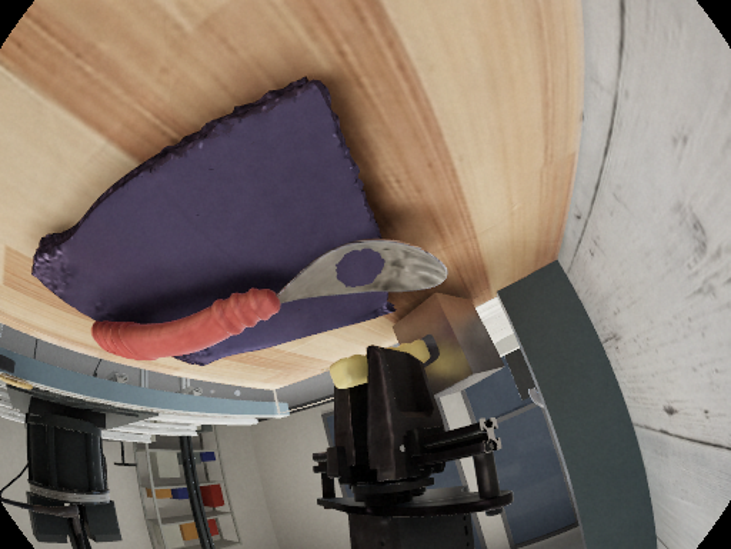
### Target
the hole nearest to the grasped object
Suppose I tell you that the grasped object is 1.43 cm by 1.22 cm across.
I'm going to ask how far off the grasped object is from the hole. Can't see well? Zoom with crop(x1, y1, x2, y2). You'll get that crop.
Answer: crop(310, 290, 460, 440)
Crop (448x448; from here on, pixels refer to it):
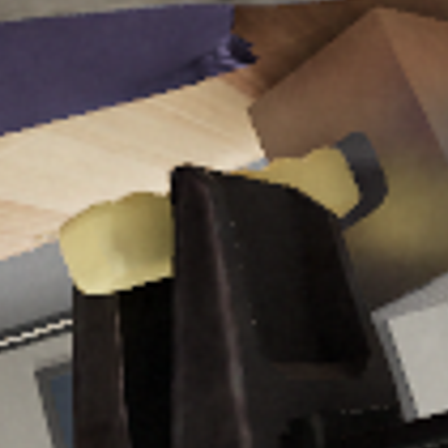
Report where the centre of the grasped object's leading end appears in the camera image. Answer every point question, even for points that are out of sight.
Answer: x=328, y=187
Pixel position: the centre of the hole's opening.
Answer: x=344, y=183
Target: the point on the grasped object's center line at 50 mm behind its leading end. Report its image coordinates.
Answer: x=109, y=243
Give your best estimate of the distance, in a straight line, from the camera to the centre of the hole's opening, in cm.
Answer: 15.8 cm
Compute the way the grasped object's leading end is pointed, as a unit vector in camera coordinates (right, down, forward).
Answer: [0.72, 0.04, 0.69]
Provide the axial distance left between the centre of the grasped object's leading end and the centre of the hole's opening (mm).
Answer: 1.7 mm
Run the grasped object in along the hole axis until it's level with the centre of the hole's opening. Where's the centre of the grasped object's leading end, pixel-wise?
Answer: x=334, y=187
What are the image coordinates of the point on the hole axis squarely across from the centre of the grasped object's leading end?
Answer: x=338, y=184
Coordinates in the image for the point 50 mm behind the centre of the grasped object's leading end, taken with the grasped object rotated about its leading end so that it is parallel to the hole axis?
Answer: x=102, y=194
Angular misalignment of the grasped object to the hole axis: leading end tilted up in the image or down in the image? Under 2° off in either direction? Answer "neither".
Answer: up
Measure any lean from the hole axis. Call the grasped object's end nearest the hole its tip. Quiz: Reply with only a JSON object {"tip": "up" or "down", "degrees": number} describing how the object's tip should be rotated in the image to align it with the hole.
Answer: {"tip": "down", "degrees": 7.8}
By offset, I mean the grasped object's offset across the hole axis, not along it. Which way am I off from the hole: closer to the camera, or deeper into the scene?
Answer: Deeper into the scene.
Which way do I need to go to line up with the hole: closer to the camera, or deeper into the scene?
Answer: Closer to the camera.
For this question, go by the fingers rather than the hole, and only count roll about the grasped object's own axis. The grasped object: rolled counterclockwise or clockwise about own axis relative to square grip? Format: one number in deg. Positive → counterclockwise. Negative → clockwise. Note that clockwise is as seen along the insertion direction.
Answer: +3.6
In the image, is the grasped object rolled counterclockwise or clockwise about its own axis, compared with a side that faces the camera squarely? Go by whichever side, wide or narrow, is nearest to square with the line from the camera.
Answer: counterclockwise
